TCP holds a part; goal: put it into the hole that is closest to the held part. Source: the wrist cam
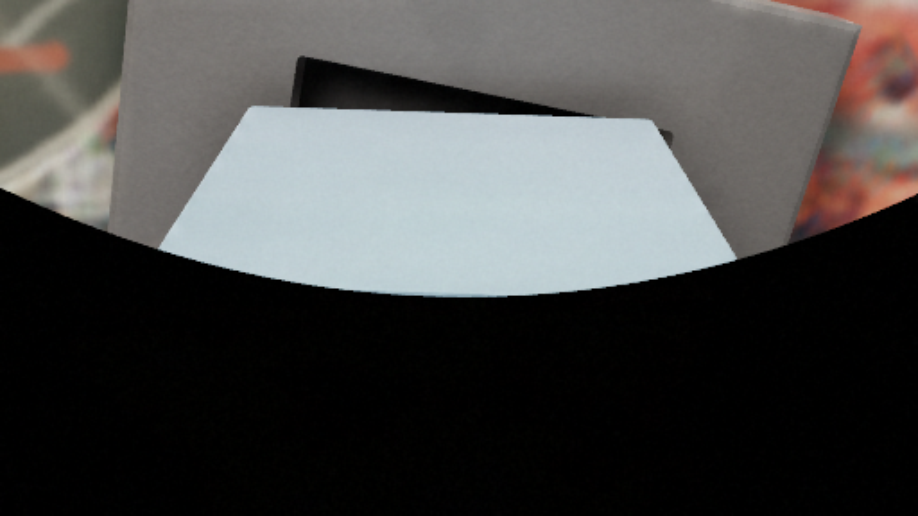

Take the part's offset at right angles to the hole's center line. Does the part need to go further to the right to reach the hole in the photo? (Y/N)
Y
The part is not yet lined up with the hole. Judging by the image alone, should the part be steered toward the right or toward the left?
Toward the right
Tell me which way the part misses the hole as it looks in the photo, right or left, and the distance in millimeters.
Left, 0.7 millimeters
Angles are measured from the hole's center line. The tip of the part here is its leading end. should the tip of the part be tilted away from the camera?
yes
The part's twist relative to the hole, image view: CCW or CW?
CCW
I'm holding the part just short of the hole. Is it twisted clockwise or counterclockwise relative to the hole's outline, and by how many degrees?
Counterclockwise, 10 degrees.
